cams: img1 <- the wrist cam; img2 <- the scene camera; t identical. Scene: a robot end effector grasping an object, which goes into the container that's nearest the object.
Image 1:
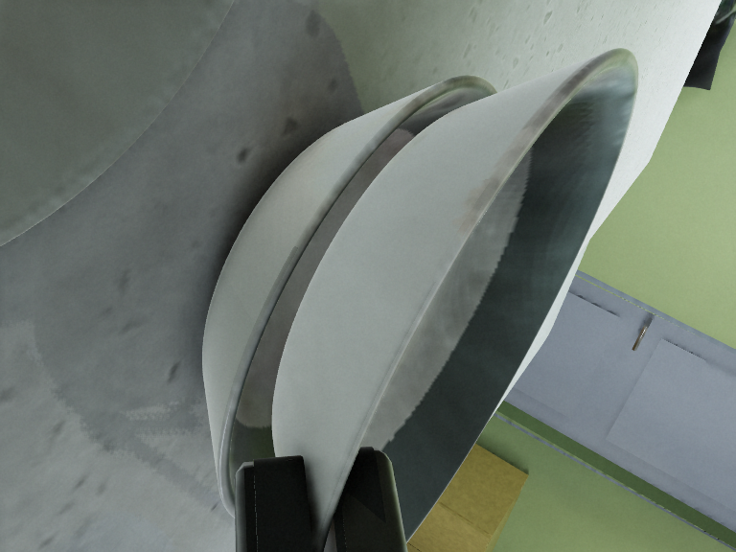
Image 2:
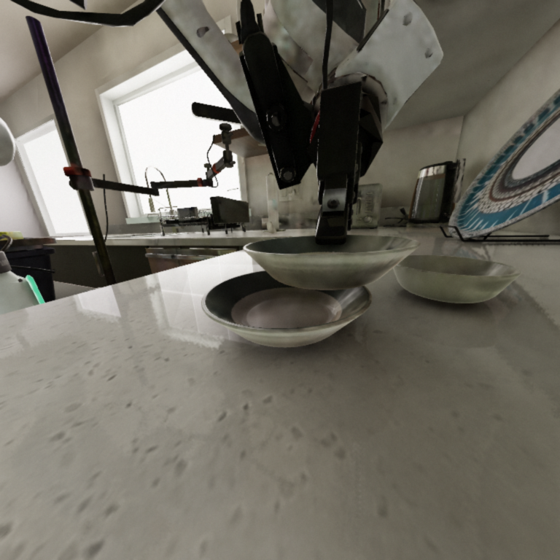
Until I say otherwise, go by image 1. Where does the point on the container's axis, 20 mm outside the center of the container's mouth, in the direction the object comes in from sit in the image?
(477, 359)
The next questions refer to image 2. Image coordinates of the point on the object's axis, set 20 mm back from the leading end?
(323, 241)
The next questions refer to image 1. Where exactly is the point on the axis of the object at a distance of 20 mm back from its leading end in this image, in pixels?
(493, 344)
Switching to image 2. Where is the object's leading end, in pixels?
(323, 275)
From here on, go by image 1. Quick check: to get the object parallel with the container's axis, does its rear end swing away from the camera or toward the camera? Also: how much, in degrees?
0°
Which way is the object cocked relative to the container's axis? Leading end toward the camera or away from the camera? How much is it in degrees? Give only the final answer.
0°
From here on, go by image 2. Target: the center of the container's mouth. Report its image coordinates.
(285, 288)
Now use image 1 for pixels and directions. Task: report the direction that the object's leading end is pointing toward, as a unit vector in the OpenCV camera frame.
[-0.83, -0.45, 0.34]
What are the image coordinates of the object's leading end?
(380, 283)
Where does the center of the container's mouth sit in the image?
(384, 307)
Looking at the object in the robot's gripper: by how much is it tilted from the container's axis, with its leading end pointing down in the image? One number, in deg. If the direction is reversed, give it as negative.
0
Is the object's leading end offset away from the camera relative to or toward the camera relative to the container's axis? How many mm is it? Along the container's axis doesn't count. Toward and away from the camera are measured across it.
toward, 22.8 mm
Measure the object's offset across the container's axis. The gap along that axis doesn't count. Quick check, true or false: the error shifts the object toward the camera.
True
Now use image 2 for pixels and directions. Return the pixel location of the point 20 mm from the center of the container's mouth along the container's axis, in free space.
(284, 253)
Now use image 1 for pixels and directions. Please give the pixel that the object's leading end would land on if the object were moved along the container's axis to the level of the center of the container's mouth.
(355, 269)
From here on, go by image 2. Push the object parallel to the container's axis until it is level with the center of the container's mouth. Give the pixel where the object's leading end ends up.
(323, 283)
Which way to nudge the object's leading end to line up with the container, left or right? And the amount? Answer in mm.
left, 21.5 mm
